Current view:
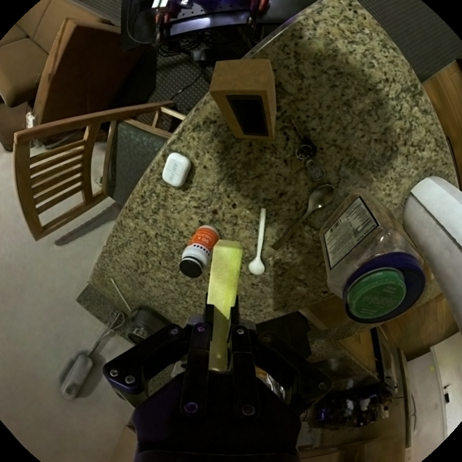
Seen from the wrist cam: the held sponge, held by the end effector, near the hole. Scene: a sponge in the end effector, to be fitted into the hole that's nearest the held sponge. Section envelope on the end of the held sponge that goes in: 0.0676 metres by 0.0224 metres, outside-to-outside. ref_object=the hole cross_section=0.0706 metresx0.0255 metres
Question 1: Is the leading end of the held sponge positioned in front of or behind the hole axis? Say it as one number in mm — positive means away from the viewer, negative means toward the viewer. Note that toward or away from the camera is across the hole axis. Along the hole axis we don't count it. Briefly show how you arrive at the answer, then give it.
Leading end at x=229, y=242, hole at x=251, y=118
Gap along the axis ≈ 125.8 mm
Pushed straight in, it lands at x=246, y=112
Its miss has a component of 5.4 px toward the viewer
Scale that way ≈ 0.47 px/mm
Offset = 5.4 / 0.47 = 11.5 mm
Answer: -11.5

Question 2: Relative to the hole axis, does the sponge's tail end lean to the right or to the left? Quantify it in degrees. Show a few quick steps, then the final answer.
Leading end at x=229, y=242
50 mm back along its center line: x=222, y=296
If it were straight, that would be at x=221, y=295
The difference has a component of 0.8 px to the right
At about 1.08 px/mm, that's 0.8 / 1.08 = 0.7 mm
Its tail end leans asin(0.7 / 50) = 1° that way, so its leading end points to the left
Answer: 1° right

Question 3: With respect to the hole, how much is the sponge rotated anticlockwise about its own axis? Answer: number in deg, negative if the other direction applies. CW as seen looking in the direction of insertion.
-14

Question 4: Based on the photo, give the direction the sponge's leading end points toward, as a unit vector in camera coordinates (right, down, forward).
[0.12, -0.99, -0.03]
